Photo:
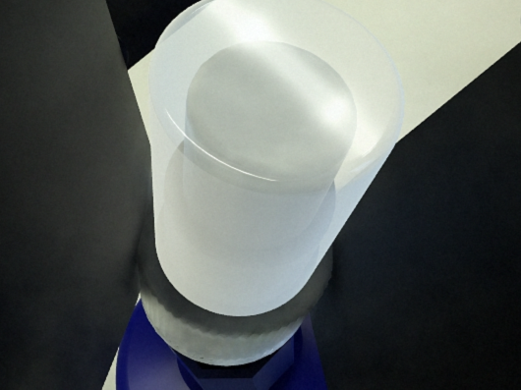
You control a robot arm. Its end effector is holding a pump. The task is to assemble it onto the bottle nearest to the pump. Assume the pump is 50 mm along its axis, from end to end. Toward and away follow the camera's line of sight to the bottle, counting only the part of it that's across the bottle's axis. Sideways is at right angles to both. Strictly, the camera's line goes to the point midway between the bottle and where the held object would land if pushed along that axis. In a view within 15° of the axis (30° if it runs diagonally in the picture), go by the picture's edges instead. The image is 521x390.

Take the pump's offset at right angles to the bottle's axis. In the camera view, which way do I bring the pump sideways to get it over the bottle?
To the left
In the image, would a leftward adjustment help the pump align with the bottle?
Yes
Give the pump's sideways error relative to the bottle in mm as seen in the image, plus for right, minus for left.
+2.0 mm
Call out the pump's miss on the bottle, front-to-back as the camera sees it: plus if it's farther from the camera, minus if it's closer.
+3.2 mm
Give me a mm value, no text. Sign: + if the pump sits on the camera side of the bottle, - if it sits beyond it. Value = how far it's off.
-3.2
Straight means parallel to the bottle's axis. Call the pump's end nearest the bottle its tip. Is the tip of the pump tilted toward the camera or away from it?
away
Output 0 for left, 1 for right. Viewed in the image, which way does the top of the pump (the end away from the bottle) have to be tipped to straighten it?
0
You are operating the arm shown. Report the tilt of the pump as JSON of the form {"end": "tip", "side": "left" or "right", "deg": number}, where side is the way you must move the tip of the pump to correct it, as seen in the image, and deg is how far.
{"end": "tip", "side": "right", "deg": 10}
